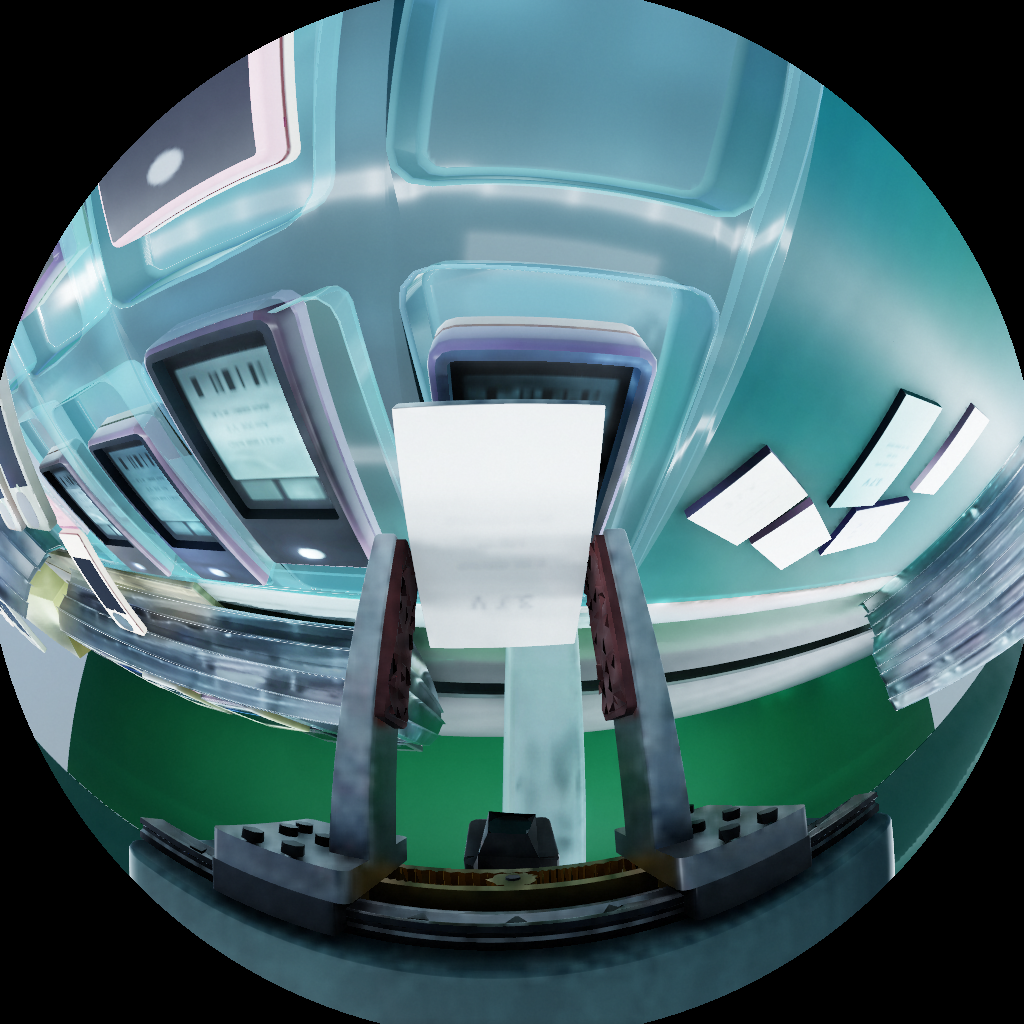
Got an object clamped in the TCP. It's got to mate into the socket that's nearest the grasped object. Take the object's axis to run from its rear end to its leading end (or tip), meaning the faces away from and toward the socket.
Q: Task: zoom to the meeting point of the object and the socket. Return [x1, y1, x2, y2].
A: [310, 260, 760, 710]
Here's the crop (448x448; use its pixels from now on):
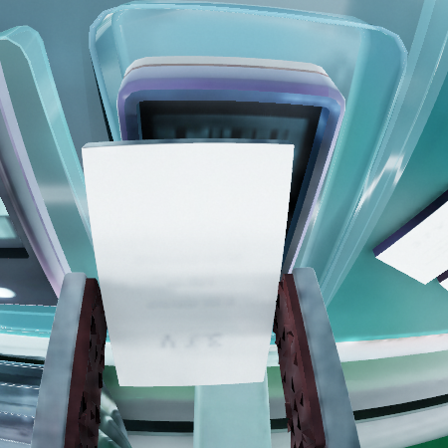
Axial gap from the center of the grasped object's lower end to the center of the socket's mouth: 21.8 mm
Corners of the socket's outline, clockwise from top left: (134, 99), (332, 106), (278, 280), (155, 282)

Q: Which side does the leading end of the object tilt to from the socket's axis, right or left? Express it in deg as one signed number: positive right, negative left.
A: -3

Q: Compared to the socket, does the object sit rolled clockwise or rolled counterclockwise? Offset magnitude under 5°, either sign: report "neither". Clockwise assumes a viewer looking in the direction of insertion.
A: neither

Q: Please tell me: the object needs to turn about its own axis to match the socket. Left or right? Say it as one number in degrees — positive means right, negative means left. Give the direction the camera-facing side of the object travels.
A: 0

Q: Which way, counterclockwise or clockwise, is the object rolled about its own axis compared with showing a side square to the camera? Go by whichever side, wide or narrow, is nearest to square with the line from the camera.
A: Clockwise
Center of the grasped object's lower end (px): (189, 279)

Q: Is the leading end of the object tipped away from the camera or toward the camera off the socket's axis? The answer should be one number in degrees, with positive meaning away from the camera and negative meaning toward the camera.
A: 23

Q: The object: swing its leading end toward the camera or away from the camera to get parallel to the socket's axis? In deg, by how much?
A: Toward, 23°

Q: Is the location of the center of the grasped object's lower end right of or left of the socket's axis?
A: Left

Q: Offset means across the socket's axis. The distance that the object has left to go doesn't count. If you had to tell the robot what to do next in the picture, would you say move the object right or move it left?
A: I'd say move it right.
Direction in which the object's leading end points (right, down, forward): [-0.05, -0.48, 0.88]
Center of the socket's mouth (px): (225, 212)
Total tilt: 23°
